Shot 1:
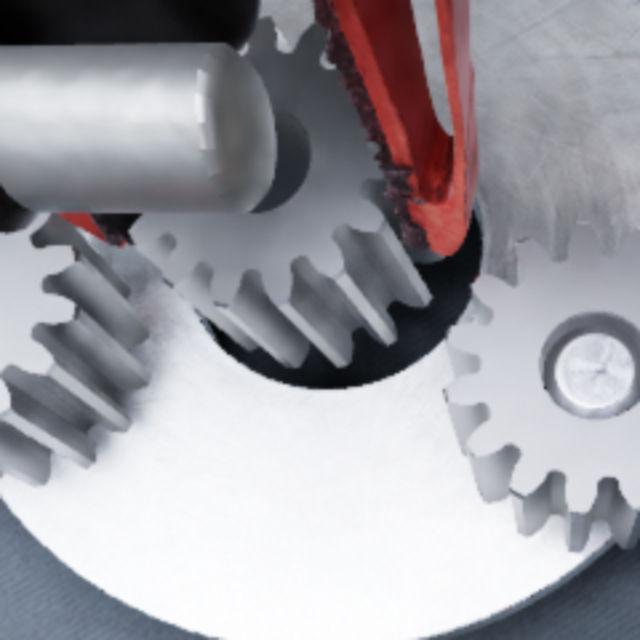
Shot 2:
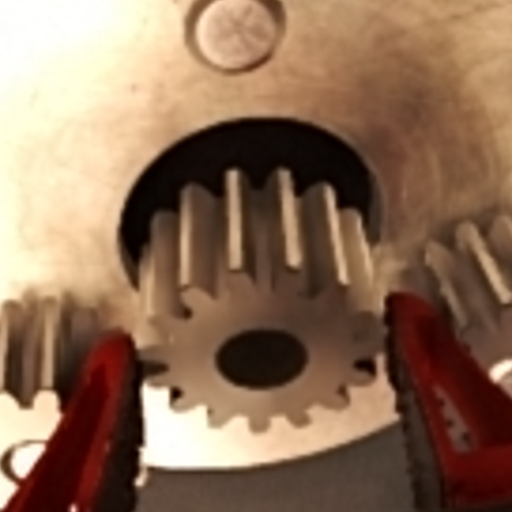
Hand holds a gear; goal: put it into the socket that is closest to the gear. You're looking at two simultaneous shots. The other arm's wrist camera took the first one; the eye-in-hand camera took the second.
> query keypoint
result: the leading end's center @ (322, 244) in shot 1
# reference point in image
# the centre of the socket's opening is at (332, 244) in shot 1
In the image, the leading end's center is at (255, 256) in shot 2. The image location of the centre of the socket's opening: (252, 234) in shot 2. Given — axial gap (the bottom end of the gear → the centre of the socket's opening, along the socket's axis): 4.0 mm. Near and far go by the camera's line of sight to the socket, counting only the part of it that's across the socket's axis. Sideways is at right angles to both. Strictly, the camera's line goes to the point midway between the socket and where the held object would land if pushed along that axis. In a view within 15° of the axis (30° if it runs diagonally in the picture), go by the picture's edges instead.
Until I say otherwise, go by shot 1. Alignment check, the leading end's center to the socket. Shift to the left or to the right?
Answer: right
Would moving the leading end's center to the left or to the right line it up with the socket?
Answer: right
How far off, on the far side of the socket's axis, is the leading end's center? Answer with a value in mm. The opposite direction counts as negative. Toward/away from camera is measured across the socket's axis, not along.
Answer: -2
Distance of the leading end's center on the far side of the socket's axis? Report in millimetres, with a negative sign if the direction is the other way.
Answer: -2
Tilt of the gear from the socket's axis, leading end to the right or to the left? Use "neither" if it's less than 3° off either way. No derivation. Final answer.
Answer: right
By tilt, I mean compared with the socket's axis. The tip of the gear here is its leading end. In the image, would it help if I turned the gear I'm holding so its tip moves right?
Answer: No
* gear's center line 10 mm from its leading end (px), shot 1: (299, 214)
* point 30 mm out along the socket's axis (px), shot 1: (283, 133)
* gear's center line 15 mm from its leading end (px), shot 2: (258, 314)
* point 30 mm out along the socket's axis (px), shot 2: (279, 343)
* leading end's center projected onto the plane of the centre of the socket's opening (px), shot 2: (252, 243)
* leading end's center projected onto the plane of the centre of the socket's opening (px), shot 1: (328, 256)
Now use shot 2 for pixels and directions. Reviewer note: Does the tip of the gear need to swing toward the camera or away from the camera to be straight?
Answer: The tip needs to swing 3° away from the camera.
